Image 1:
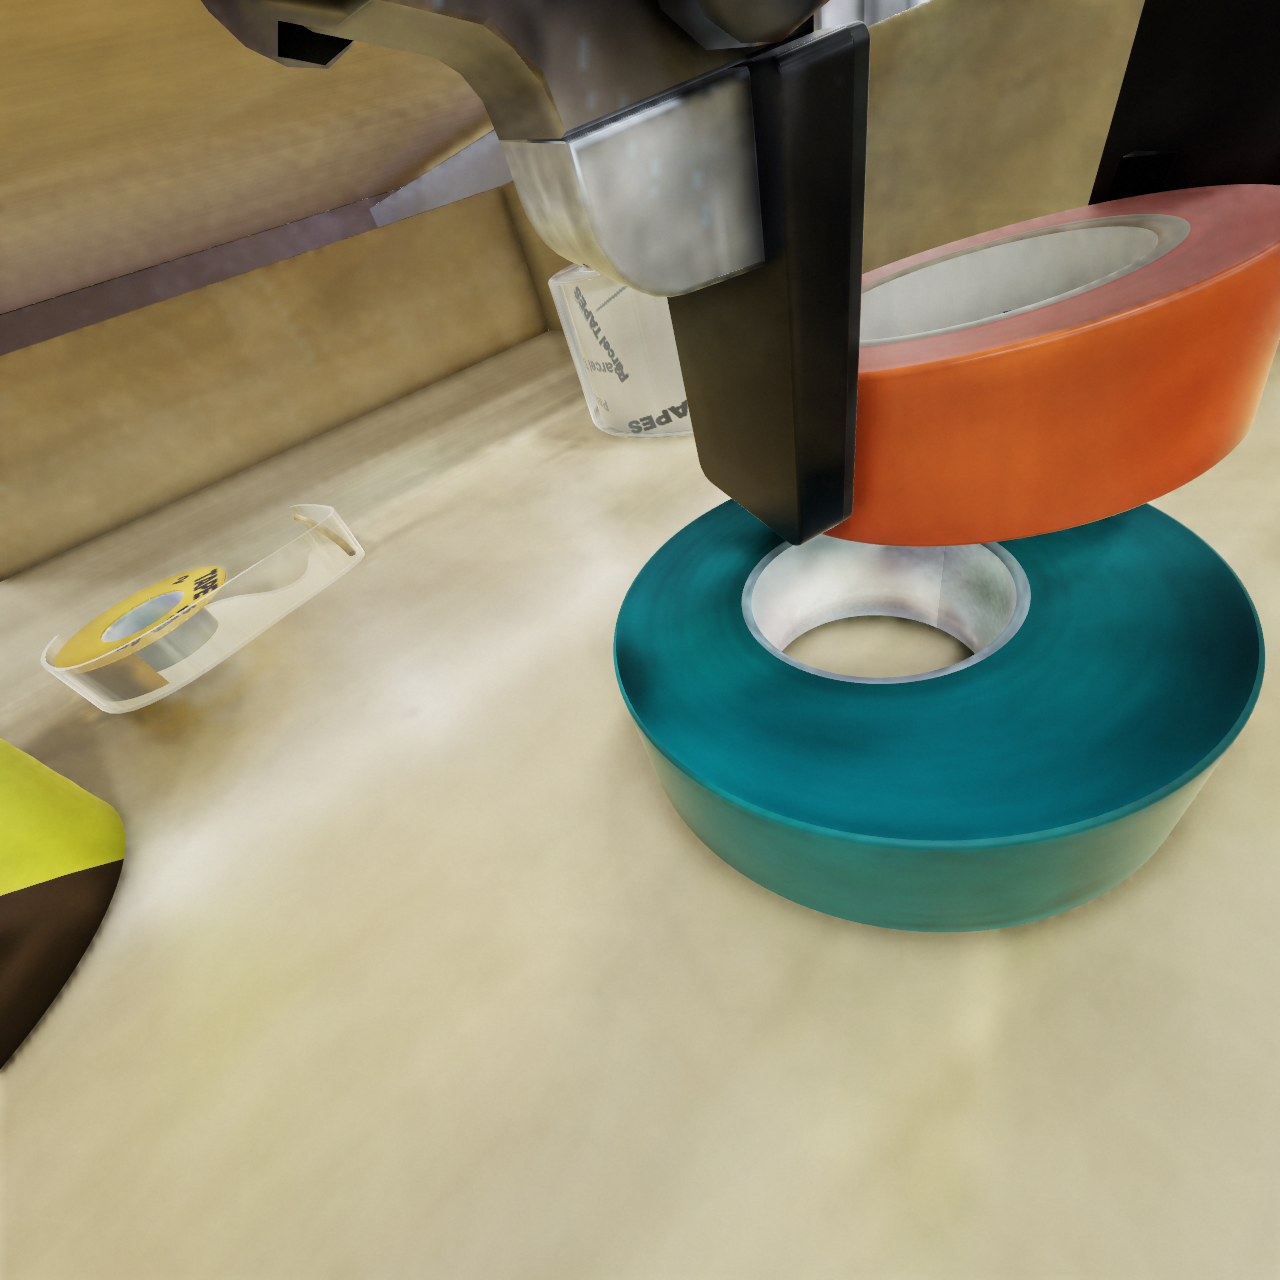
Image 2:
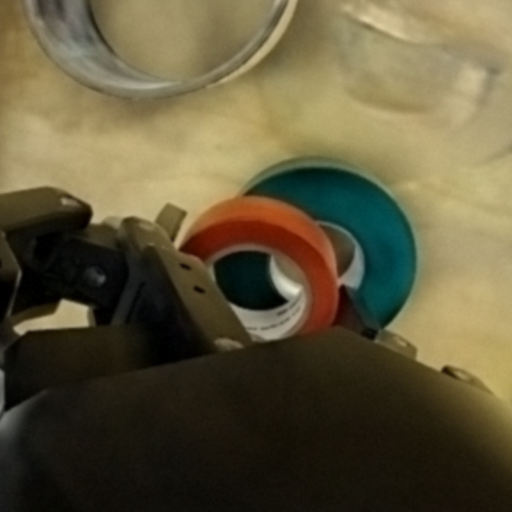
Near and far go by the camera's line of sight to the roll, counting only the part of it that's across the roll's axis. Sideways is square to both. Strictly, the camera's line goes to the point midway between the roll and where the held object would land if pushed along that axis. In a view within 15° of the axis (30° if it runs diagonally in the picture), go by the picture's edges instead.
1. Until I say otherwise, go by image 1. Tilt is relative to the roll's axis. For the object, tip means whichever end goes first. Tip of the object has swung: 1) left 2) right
2
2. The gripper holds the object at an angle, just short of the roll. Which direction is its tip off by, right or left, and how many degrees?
Right, 5 degrees
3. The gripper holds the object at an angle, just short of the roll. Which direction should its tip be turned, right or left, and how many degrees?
Left, 5 degrees
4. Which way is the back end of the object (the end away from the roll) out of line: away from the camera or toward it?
Away from the camera
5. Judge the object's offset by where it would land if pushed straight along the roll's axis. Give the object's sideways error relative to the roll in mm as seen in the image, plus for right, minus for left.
+10 mm
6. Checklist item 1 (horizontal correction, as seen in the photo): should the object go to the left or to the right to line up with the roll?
Left
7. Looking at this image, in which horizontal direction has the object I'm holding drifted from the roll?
To the right.
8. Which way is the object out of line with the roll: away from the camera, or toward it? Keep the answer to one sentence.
It is out of line away from the camera.
